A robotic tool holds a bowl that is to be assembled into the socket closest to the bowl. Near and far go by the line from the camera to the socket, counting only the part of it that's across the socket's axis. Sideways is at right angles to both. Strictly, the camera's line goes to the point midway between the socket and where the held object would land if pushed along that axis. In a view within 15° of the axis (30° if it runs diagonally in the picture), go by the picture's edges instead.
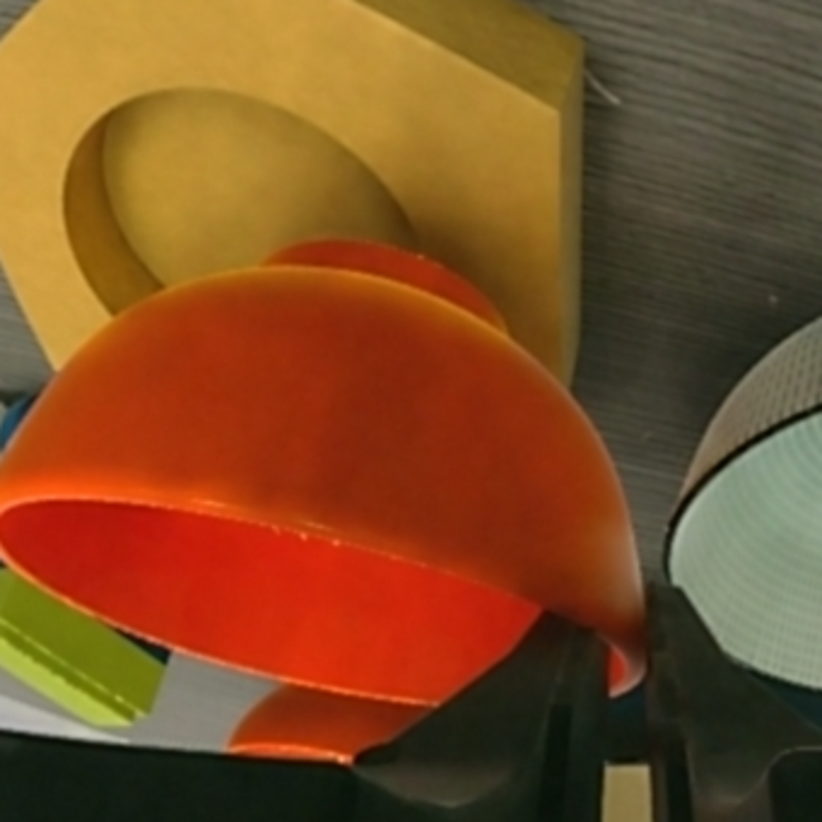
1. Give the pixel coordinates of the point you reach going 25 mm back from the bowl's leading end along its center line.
(344, 441)
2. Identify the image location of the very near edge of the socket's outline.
(301, 116)
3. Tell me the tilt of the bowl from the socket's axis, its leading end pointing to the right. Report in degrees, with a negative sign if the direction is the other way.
-7.4
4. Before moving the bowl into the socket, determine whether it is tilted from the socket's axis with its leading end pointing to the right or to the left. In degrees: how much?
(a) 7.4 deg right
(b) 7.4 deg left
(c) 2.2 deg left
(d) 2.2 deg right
b
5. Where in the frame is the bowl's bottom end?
(375, 322)
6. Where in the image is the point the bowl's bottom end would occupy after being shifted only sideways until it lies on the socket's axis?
(225, 286)
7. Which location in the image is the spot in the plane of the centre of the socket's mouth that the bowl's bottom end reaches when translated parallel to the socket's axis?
(383, 303)
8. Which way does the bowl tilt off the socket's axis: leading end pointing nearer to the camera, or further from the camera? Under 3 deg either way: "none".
nearer
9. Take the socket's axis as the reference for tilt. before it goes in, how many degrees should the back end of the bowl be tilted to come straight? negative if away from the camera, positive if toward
+10.5°
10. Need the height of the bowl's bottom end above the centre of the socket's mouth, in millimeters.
5 mm
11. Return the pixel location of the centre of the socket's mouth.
(236, 267)
